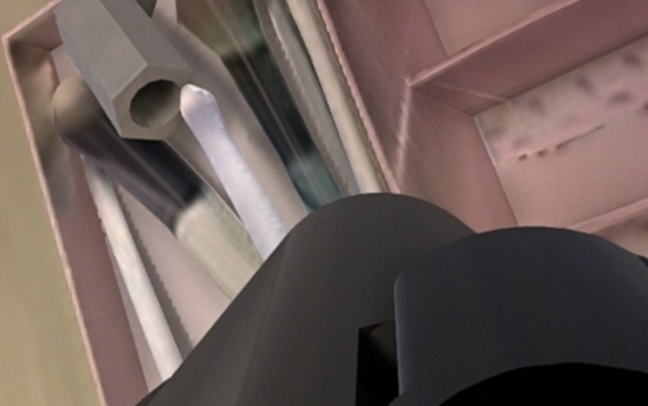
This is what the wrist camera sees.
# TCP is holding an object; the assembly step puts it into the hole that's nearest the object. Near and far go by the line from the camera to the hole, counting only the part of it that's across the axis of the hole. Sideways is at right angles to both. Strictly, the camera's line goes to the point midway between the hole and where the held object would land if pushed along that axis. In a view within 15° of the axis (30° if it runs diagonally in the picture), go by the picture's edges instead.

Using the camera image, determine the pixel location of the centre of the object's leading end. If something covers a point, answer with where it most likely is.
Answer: (188, 91)
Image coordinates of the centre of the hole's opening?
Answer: (156, 104)
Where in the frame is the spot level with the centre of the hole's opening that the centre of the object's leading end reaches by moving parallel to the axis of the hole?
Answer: (183, 84)
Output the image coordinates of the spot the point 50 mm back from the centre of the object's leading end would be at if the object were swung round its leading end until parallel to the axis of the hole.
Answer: (287, 218)
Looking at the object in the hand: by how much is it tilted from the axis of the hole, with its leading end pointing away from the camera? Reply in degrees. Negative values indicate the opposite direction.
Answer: 8.1
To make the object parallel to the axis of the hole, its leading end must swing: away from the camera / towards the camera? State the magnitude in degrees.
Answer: Towards, 8.1°
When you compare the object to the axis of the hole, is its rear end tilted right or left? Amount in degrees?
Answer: Left, 4.8°
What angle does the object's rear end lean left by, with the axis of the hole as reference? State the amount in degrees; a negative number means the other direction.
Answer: 4.8
